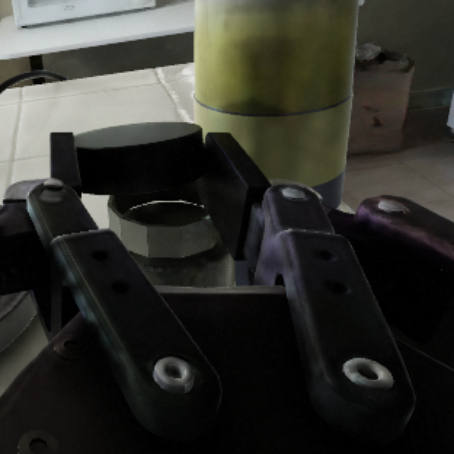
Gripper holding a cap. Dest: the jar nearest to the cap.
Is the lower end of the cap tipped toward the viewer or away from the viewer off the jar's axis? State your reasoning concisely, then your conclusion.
If it were straight, the cap would be seen about 63° from end-on
It's seen about 76° from end-on
Its top leans 76 - 63 = 13° away from the viewer, so its lower end points toward the viewer
Answer: toward
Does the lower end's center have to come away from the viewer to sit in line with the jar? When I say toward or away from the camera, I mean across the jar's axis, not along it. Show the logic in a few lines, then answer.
Lower end at (133, 177), jar at (165, 196)
Gap along the axis ≈ 9.3 mm
Pushed straight on, it lands at (135, 202)
Its miss has a component of 3.9 px toward the viewer
Scale that way ≈ 1.47 px/mm
Offset = 3.9 / 1.47 = 2.7 mm
Answer: yes
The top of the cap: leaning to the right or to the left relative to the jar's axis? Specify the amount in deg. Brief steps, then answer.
Lower end at (133, 177)
10 mm back along its center line: (130, 146)
If it were straight, that would be at (131, 148)
The difference has a component of 1.0 px to the left
At about 3.2 px/mm, that's 1.0 / 3.2 = 0.3 mm
Its top leans asin(0.3 / 10) = 2° that way, so its lower end points to the right
Answer: left, 2 degrees
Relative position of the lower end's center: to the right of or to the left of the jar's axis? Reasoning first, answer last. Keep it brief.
Lower end at (133, 177), jar at (165, 196)
Gap along the axis ≈ 9.3 mm
Pushed straight on, it lands at (135, 202)
Its miss has a component of 30.3 px to the left
Scale that way ≈ 3.1 px/mm
Offset = 30.3 / 3.1 = 9.8 mm
Answer: left
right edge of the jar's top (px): (227, 193)
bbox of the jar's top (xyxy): [107, 171, 226, 227]
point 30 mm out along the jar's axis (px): (161, 111)
